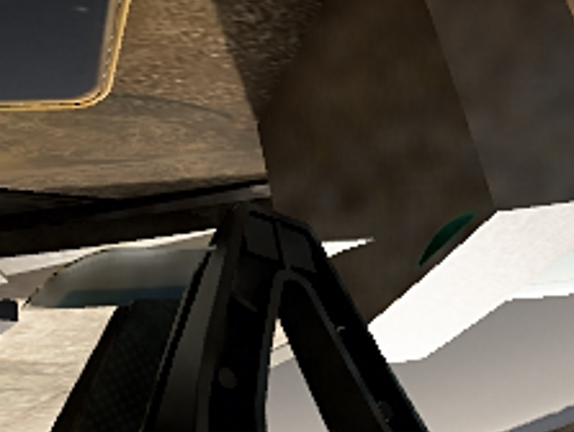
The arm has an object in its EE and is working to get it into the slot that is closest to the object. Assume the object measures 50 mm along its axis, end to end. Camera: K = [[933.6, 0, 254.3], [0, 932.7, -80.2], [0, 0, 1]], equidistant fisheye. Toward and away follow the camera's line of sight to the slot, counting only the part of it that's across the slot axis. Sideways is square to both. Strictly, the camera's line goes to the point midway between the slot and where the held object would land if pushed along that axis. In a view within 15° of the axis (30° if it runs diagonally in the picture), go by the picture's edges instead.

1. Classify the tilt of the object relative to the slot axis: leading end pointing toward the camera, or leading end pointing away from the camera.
away
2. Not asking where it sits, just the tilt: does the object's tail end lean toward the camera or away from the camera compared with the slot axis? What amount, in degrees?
toward, 26°
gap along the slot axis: 28.2 mm
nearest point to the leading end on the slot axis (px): [300, 250]
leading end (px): [322, 263]
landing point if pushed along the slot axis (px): [471, 246]
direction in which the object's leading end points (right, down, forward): [0.71, 0.21, 0.67]
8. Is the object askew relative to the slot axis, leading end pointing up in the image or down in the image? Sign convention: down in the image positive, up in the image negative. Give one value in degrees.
1
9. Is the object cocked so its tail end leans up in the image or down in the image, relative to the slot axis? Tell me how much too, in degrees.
up, 1°
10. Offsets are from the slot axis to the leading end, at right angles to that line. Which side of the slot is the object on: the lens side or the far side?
the lens side
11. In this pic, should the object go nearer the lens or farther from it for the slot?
Farther
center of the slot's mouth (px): [443, 235]
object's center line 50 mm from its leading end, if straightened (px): [10, 280]
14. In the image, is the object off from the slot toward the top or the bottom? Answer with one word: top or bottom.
bottom
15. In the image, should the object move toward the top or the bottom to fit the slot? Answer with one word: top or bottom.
top
